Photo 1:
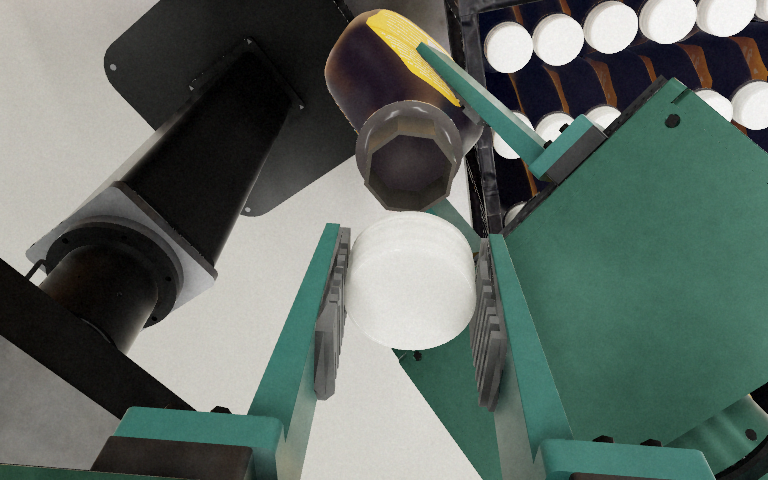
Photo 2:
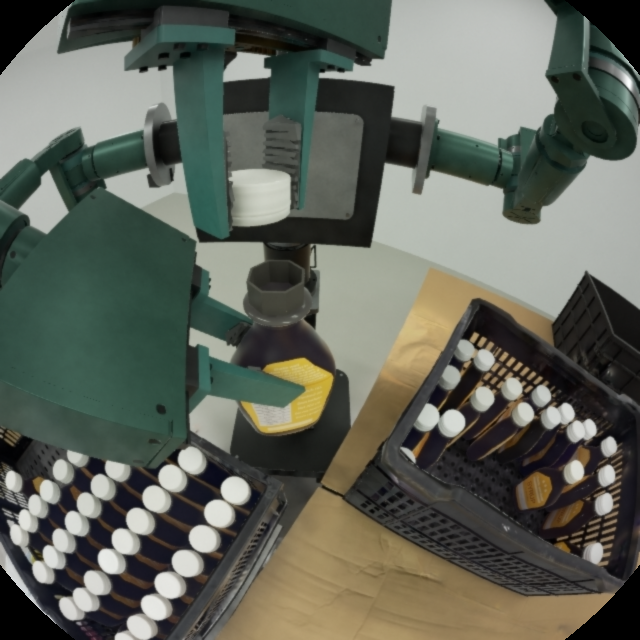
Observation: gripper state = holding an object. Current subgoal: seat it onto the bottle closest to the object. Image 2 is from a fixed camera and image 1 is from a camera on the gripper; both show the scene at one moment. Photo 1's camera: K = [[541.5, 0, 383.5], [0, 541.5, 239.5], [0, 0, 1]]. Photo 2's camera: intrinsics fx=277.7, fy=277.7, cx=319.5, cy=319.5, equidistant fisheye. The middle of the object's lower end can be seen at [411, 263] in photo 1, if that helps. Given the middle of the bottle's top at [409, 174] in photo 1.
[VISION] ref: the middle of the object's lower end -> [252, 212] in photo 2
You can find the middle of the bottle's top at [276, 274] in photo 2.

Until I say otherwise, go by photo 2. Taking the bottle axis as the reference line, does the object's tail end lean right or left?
Right

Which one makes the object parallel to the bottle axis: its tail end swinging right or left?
Left

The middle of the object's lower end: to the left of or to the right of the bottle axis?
Left

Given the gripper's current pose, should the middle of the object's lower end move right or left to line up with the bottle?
Right

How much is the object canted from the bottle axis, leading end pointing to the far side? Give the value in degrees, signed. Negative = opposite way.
-3.1

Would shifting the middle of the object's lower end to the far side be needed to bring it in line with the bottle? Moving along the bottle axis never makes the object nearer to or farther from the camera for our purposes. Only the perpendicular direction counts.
No

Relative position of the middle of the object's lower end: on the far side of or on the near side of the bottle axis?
Far side
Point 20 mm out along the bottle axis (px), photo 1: [411, 202]
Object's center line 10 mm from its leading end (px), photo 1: [410, 283]
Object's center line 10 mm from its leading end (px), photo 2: [251, 193]
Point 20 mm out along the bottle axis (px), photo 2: [274, 240]
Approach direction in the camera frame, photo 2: [-0.05, 0.71, 0.70]
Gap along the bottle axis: 31 mm
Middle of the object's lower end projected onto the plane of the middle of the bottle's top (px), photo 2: [256, 265]
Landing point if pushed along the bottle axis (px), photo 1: [408, 212]

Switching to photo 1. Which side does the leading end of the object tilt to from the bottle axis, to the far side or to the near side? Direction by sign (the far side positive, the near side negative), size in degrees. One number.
-0.5

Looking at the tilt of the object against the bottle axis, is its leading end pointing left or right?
Right

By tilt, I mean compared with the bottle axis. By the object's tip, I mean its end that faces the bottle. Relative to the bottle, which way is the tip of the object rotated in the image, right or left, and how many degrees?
Right, 3.7 degrees
